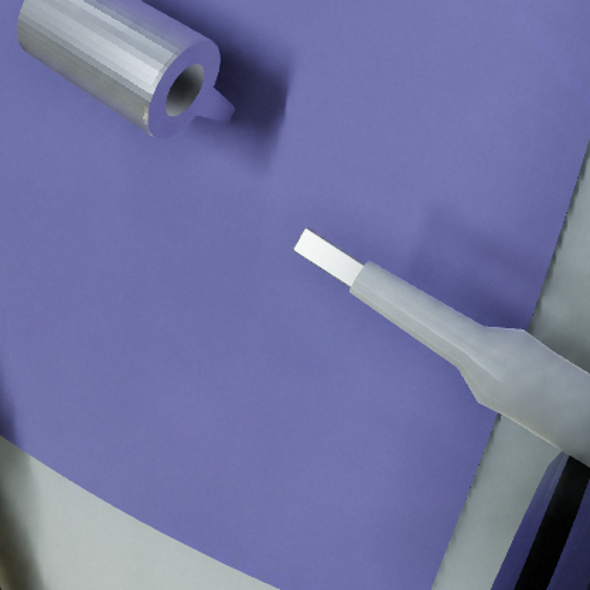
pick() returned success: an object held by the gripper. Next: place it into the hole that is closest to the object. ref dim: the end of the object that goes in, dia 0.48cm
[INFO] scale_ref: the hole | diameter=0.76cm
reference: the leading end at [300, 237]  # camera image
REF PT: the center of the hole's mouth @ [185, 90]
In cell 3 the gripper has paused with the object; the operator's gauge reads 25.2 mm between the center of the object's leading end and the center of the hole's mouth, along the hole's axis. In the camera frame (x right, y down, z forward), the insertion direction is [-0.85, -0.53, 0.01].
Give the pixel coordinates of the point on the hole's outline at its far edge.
[195, 98]
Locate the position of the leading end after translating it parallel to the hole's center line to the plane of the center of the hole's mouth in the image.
[131, 128]
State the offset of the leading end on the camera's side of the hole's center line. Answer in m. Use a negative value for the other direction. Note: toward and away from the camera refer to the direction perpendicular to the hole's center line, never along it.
0.007
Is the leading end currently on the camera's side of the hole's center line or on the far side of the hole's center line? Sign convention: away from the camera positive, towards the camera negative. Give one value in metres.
-0.007
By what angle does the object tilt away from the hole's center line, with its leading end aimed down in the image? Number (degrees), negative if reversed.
-0.4
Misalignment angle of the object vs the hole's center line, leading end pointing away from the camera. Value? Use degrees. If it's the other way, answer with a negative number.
0.8
